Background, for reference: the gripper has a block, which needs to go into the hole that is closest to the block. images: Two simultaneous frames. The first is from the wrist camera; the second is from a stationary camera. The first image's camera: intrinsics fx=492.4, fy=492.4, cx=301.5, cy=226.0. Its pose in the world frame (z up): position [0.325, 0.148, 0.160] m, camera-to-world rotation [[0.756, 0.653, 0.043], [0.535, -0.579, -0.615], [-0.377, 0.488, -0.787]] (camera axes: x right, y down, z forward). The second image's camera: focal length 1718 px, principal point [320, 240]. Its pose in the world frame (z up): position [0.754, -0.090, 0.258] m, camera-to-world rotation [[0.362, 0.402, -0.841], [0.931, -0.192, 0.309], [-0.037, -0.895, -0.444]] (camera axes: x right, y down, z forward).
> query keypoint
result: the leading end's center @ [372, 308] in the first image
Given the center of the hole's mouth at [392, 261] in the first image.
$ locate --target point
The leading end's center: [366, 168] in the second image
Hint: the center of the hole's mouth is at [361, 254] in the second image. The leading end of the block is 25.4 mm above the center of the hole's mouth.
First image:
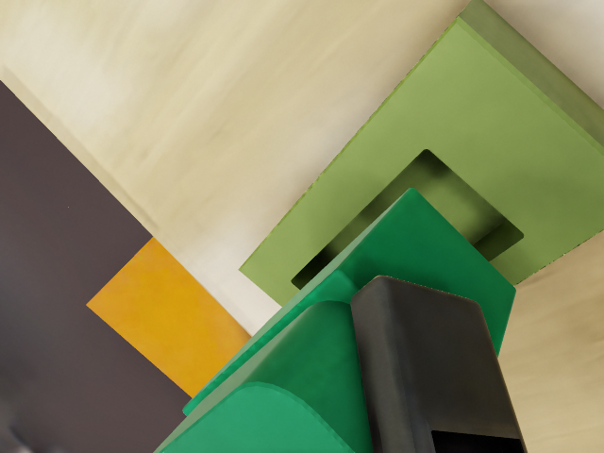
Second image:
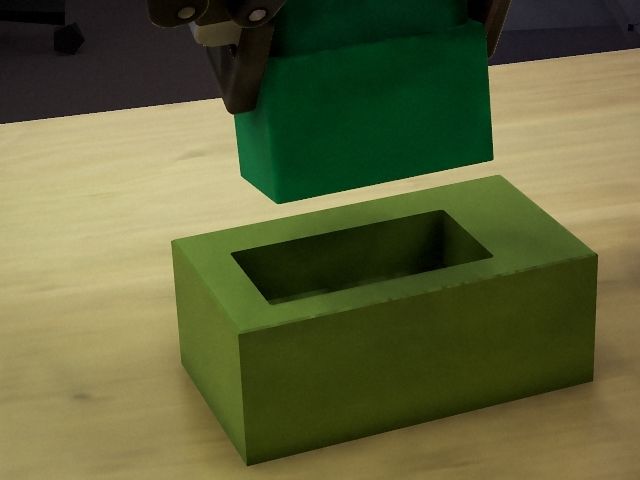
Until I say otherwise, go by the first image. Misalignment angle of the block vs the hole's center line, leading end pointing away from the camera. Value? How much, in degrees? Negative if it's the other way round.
3
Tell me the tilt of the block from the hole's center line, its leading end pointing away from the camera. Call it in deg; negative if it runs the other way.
3
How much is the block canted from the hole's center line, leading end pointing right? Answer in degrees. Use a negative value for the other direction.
7
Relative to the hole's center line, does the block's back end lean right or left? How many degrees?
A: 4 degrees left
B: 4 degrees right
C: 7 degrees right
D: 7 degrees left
D
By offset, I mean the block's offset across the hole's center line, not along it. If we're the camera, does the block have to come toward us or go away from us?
away from us
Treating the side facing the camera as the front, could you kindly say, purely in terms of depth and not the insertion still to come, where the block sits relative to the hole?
In front of it
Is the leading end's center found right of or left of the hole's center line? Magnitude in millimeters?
0.0 mm
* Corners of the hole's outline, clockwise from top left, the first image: [289, 281], [426, 147], [526, 236], [366, 347]
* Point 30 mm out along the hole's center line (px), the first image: [363, 328]
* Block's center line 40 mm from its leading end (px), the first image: [292, 422]
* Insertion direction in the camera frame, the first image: [0.38, -0.49, 0.79]
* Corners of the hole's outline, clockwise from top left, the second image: [229, 252], [442, 209], [494, 256], [270, 305]
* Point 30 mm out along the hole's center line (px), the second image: [358, 156]
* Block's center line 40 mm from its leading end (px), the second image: [353, 24]
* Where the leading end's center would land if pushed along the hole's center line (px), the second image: [368, 251]
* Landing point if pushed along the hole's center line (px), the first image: [395, 254]
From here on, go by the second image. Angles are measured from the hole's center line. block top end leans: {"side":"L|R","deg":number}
{"side":"L","deg":3}
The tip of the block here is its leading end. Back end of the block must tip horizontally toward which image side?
Right
